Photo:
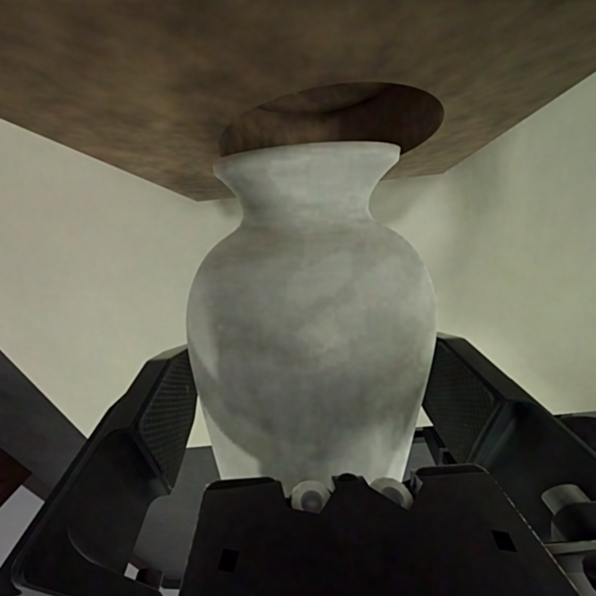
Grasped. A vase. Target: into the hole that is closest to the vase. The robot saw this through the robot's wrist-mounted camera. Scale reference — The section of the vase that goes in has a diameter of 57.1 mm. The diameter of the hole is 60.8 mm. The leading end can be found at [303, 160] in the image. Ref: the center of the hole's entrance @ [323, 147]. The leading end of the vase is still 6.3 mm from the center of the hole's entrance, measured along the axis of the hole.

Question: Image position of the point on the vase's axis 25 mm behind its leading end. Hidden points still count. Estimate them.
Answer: [305, 259]

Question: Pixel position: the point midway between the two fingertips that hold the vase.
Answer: [303, 332]

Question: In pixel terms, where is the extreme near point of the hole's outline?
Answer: [327, 83]

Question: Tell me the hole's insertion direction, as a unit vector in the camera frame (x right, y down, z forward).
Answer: [-0.07, -0.95, -0.30]

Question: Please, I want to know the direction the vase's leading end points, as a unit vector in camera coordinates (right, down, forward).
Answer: [-0.06, -0.88, -0.47]

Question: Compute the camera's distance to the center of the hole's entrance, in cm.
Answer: 9.6 cm

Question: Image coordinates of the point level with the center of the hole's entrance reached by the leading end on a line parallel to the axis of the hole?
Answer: [301, 131]

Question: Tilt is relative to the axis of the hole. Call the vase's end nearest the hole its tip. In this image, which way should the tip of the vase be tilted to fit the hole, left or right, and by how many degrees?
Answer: Left, 2 degrees

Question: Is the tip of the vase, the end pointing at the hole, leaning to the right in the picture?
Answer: Yes

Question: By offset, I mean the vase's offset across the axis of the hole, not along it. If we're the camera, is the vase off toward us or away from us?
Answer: toward us

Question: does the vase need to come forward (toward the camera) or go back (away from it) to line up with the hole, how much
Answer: back, 13 mm

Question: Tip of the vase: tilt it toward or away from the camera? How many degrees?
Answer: Away, 10°

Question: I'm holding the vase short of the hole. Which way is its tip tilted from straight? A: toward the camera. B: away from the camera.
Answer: A
